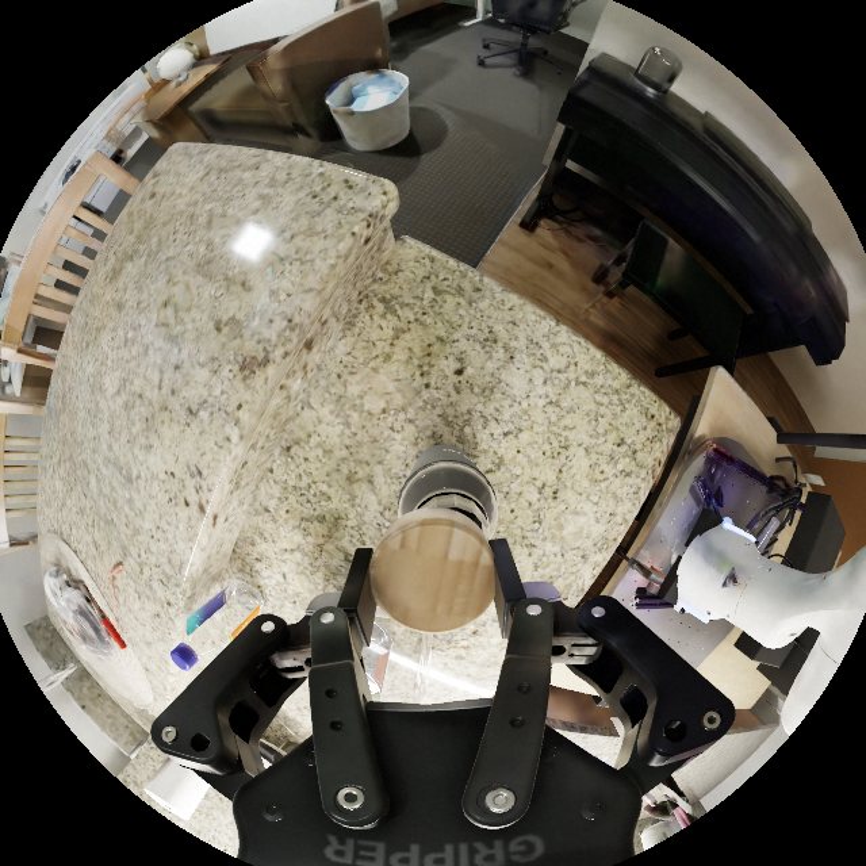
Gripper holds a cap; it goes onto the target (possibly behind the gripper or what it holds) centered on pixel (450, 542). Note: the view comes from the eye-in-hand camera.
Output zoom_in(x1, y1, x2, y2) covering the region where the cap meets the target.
zoom_in(290, 470, 510, 690)
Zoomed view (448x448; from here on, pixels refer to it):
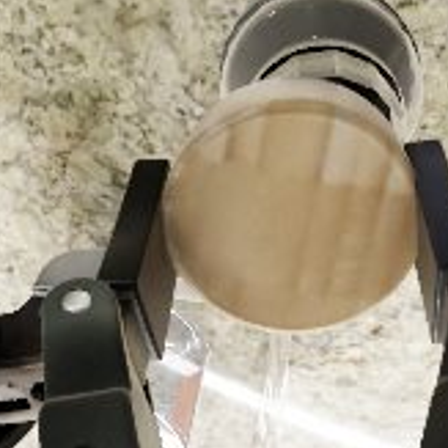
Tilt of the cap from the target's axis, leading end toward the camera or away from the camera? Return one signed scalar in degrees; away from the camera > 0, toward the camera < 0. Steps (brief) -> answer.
If it were straight, the cap would be seen about 25° from end-on
It's seen about 21° from end-on
Its tail end leans 25 - 21 = 4° toward the camera, so its leading end points away from the camera
=> 4
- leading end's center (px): (294, 185)
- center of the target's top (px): (327, 148)
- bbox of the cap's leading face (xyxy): [181, 76, 407, 281]
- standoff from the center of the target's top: 27.7 mm
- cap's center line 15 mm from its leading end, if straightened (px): (293, 216)
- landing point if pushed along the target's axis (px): (295, 140)
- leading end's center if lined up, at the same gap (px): (332, 193)
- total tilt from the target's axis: 3°
